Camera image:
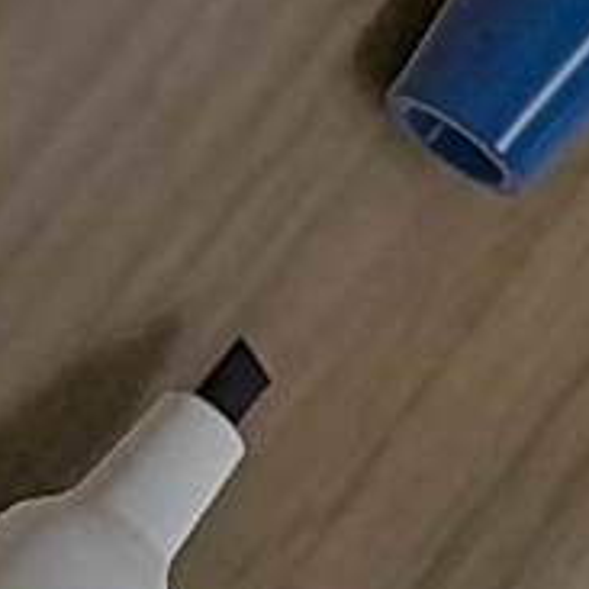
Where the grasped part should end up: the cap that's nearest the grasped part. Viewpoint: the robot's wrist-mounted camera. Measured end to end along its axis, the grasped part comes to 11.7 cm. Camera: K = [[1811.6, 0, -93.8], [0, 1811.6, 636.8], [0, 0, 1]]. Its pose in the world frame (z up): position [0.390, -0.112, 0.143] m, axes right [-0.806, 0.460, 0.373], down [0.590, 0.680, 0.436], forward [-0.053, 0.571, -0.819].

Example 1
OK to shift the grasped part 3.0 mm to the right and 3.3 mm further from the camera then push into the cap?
Not yet. Tilt the grasped part's rear end 17 degrees further from the camera, pivoting on its leading end. Then make that move, and push it straight in.
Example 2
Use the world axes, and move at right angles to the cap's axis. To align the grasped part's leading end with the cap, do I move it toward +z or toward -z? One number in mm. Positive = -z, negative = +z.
+0.8
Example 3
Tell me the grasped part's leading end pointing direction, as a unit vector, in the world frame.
[-0.96, -0.15, -0.22]
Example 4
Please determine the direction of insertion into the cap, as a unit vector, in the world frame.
[-0.94, -0.33, 0.00]
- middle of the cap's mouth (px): [453, 147]
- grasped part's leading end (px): [255, 343]
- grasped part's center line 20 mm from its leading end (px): [120, 511]
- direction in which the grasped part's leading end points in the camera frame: [0.62, -0.77, 0.15]
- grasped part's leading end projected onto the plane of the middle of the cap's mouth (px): [432, 119]
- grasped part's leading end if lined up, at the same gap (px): [278, 366]
